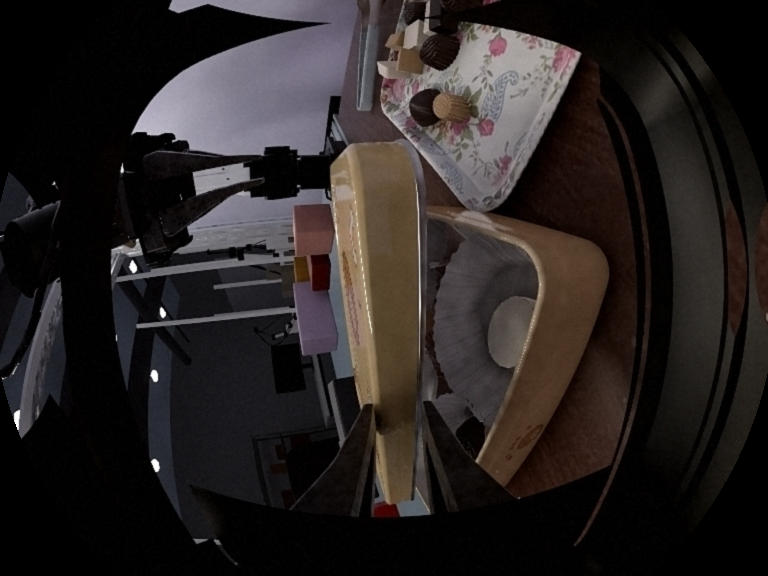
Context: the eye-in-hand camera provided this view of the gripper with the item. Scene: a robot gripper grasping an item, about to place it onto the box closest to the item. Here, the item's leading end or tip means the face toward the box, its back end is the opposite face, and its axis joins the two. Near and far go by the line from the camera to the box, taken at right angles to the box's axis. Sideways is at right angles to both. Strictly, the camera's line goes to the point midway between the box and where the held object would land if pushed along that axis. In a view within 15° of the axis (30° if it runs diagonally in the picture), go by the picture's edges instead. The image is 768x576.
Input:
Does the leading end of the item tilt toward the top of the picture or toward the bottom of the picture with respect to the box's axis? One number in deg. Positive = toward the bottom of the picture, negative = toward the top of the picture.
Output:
1
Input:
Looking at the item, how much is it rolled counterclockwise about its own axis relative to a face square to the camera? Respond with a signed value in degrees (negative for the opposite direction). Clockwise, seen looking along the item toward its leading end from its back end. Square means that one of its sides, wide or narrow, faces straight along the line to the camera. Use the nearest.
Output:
-36
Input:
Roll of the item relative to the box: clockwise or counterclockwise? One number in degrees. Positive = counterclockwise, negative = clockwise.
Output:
0
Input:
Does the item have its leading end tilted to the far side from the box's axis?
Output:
No
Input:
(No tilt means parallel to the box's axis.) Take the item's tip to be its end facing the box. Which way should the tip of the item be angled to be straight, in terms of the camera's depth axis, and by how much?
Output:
Away from the camera, 9°
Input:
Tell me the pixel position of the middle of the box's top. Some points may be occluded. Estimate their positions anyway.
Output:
(420, 388)
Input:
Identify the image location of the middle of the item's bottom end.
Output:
(384, 340)
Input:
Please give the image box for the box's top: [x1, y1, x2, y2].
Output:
[380, 202, 553, 528]
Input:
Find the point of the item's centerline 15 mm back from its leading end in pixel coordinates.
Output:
(357, 345)
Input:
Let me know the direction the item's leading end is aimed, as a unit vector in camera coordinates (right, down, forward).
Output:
[0.97, -0.14, 0.19]
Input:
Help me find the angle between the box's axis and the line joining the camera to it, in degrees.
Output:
67 deg
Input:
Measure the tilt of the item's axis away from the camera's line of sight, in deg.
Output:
80 deg
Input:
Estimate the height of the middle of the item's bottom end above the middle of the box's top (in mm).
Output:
15.1 mm
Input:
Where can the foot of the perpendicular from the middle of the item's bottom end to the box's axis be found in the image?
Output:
(395, 394)
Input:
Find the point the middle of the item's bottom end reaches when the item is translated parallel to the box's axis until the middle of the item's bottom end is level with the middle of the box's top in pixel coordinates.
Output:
(409, 336)
